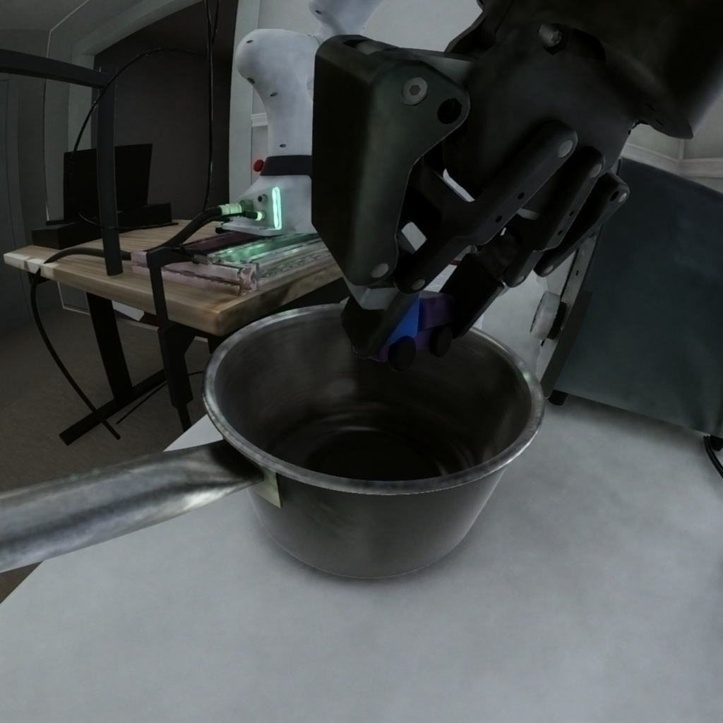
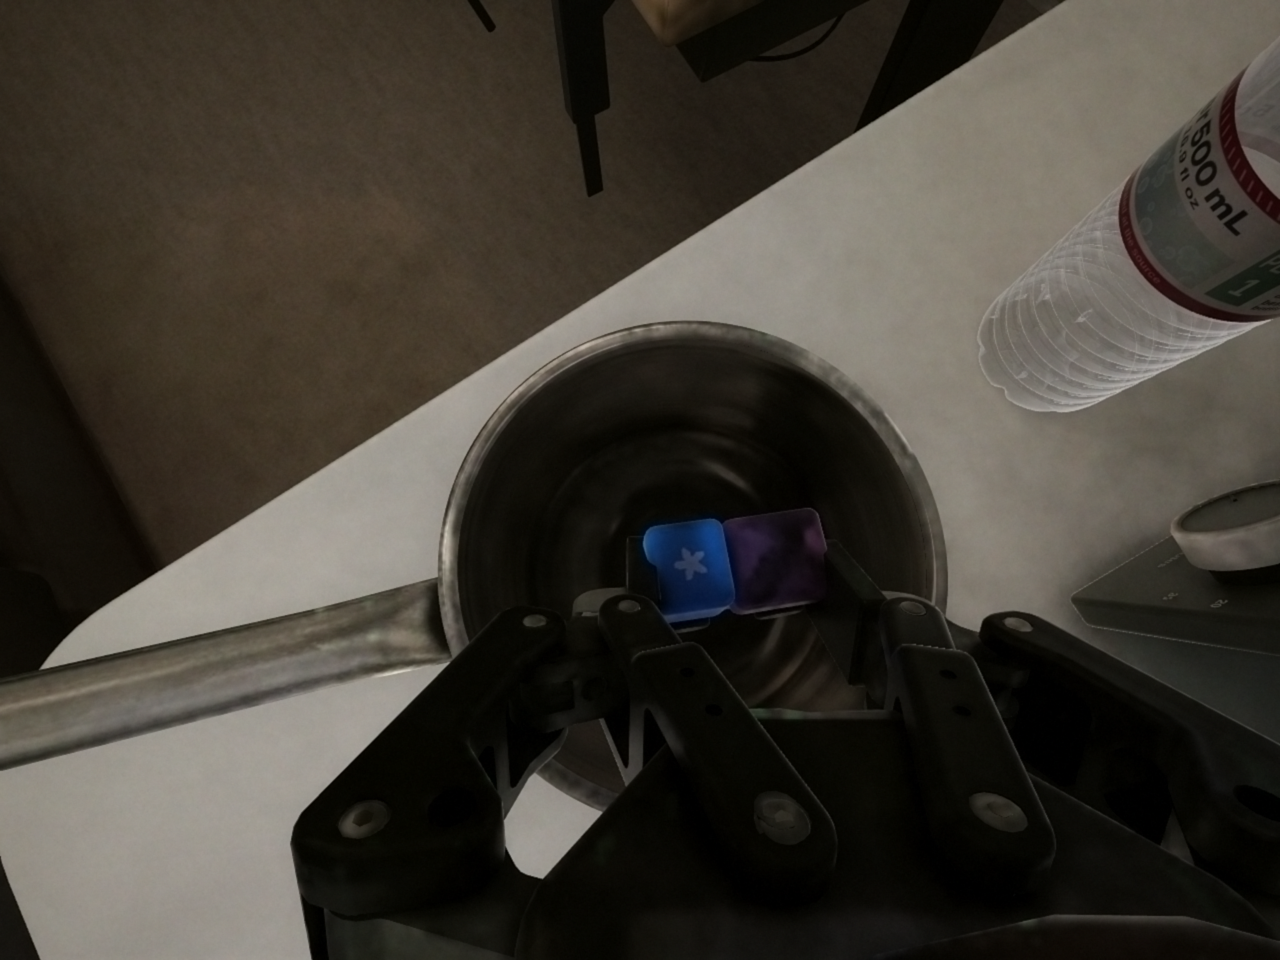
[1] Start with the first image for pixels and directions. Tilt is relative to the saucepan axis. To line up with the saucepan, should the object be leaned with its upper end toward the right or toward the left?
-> Its upper end should be leaned toward the right.
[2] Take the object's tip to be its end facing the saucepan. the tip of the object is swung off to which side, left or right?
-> right
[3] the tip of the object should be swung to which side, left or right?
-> left
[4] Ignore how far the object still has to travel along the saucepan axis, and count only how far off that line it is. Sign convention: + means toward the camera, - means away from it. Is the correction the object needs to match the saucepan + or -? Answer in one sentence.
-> The correction is -.
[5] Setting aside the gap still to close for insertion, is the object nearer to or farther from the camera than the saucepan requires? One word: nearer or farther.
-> nearer
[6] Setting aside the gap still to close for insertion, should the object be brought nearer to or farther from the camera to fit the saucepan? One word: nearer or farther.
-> farther
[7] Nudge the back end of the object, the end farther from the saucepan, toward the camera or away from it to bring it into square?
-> Toward the camera
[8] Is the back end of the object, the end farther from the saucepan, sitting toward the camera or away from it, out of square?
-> Away from it
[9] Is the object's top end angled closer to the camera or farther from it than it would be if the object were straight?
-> It's angled farther from the camera.
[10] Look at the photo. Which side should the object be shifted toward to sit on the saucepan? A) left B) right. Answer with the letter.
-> A
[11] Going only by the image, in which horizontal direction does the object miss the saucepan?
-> Rightward
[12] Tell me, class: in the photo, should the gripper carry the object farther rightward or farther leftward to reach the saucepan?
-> It should carry it farther leftward.
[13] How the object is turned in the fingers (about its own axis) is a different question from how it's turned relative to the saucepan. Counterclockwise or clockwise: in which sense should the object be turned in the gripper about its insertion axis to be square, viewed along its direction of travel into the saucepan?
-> Clockwise
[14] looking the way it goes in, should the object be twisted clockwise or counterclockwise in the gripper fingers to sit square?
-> clockwise
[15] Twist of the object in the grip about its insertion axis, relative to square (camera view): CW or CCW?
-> CCW
